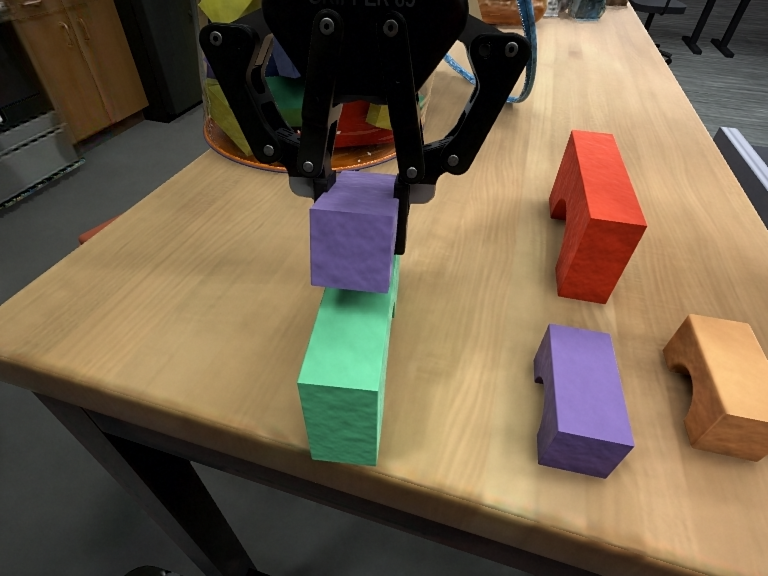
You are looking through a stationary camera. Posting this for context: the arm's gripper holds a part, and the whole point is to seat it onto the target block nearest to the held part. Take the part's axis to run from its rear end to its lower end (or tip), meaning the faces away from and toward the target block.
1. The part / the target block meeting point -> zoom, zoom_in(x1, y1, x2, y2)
zoom_in(80, 50, 480, 450)
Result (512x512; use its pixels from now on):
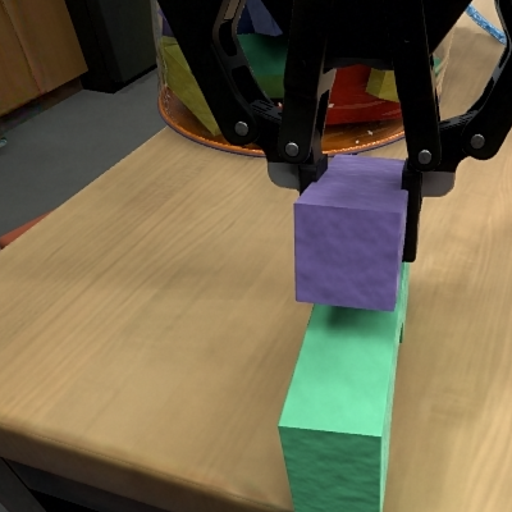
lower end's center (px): (360, 265)
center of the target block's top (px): (360, 288)
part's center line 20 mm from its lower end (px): (361, 221)
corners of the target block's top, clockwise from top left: (345, 194), (414, 199), (383, 437), (275, 426)
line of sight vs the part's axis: 66°
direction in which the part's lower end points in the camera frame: [-0.06, 0.88, 0.47]
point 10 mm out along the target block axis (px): (359, 270)
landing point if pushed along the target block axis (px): (360, 288)
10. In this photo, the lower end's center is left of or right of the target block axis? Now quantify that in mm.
0.1 mm right
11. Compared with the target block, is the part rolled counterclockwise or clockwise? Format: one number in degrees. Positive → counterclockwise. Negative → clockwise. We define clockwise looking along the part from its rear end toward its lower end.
-1
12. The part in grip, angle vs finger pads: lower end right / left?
left
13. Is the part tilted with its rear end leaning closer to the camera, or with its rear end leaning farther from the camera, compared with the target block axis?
farther
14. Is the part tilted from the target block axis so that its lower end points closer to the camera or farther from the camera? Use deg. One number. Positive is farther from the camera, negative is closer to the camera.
-15
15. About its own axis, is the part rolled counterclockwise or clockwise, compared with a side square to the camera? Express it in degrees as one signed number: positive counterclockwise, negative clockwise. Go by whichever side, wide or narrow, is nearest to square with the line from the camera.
-8
